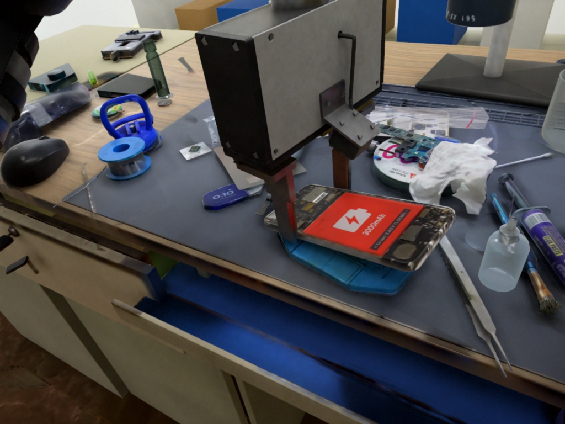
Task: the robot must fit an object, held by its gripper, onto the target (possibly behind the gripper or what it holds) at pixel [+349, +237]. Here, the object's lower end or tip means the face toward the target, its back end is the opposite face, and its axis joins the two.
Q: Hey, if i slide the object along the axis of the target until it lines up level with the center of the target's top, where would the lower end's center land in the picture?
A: (351, 240)
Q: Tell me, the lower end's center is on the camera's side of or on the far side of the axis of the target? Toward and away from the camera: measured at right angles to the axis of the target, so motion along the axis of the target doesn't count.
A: camera's side
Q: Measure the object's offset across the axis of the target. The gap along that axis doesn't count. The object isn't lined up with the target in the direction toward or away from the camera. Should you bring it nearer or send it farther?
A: Farther
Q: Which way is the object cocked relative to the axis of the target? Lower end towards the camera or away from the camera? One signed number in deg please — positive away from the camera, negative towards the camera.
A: -6.3
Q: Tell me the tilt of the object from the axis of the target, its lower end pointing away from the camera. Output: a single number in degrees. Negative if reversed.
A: -6.3
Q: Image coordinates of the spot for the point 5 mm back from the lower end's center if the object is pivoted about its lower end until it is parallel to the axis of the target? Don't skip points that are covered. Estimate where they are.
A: (351, 218)
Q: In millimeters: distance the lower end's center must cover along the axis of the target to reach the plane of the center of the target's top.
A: 20.2 mm
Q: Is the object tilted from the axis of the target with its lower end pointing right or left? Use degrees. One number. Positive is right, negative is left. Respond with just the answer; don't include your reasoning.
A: 10.4
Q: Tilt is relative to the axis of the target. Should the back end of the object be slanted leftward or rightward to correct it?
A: It should be slanted rightward.
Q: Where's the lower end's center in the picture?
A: (351, 223)
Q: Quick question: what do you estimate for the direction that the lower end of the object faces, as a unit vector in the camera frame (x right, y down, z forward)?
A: [0.27, 0.82, 0.50]
